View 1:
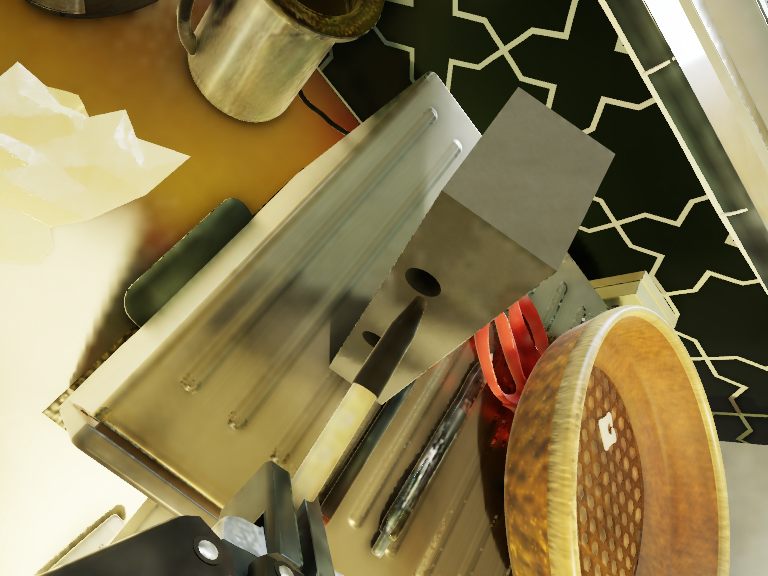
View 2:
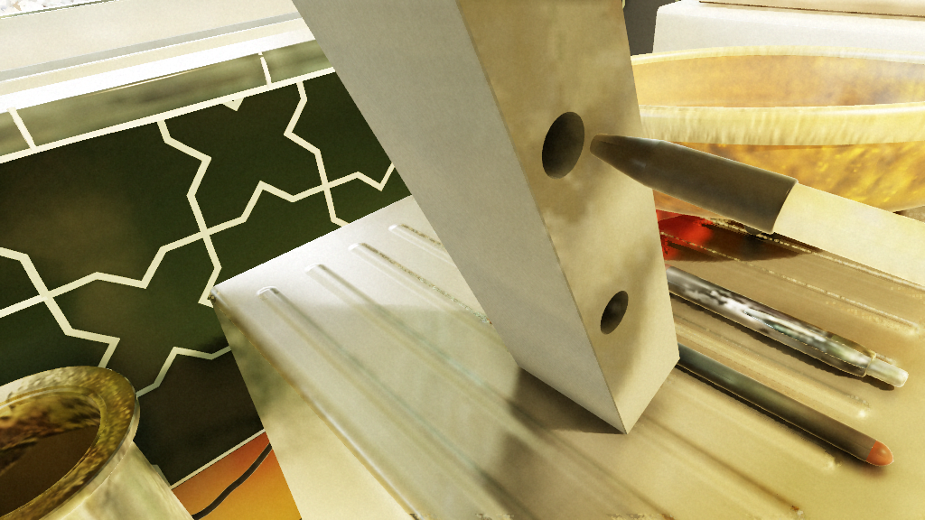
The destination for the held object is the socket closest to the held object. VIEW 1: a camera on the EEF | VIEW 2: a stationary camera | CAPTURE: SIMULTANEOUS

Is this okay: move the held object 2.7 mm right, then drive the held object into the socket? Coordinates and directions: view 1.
Not yet. That move goes the wrong way. Tilt the held object's back end 8° towards the camera, pivoting on its leading end. Shift the held object 2.7 mm left. Then guide it straight in.
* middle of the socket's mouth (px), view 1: (422, 282)
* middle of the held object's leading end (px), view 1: (421, 299)
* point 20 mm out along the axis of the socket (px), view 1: (391, 329)
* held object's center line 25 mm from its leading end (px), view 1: (380, 365)
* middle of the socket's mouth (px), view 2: (563, 146)
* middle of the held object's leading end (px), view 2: (594, 143)
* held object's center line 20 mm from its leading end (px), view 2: (697, 178)
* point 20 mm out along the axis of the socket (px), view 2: (658, 171)
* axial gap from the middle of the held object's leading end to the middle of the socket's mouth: 5.1 mm
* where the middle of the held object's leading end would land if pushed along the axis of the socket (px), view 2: (572, 137)
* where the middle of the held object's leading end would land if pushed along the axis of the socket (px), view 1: (429, 287)
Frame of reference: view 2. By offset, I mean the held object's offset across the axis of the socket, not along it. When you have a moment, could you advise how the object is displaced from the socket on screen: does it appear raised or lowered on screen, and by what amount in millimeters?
Raised, 1.9 mm
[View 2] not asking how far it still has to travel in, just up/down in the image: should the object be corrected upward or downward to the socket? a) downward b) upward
a
